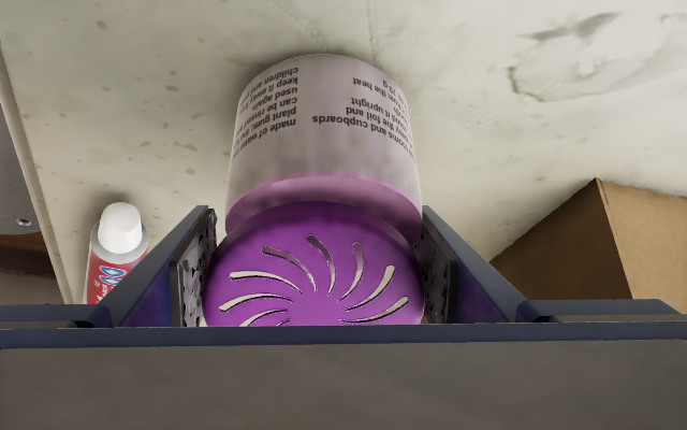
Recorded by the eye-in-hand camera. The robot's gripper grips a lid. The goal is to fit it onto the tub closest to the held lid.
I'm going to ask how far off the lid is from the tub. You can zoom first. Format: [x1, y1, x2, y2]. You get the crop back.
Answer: [130, 70, 490, 430]
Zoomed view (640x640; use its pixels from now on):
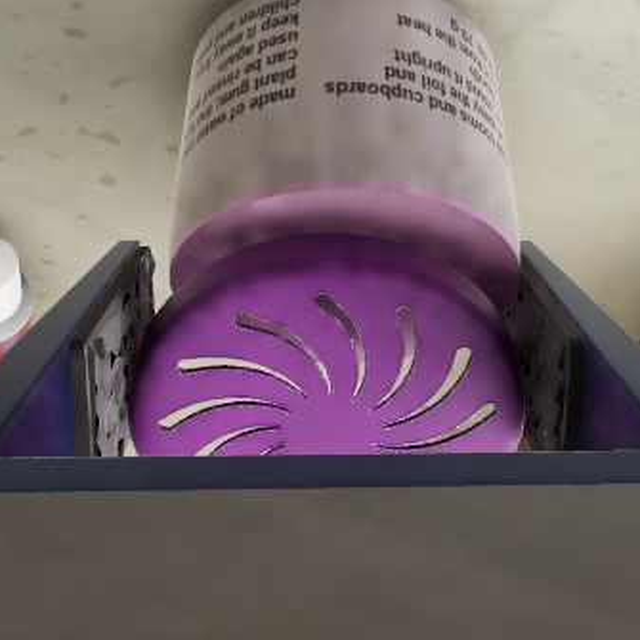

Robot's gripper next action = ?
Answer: Tilt the lid's back end 26.1 deg to the far side, pivoting on its leading end. Shift the lid 3 mm right and 9 mm to the near side. Then push it straight on.

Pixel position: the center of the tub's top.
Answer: (345, 289)

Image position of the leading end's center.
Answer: (328, 396)

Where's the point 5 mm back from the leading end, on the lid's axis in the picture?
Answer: (329, 417)

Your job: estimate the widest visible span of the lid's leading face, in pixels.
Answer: 386 px

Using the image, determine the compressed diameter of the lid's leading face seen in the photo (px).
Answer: 296 px

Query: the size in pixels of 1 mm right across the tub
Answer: 6.1

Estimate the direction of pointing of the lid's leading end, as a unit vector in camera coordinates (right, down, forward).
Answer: [-0.05, -0.54, 0.84]

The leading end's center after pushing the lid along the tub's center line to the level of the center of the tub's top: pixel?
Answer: (329, 314)
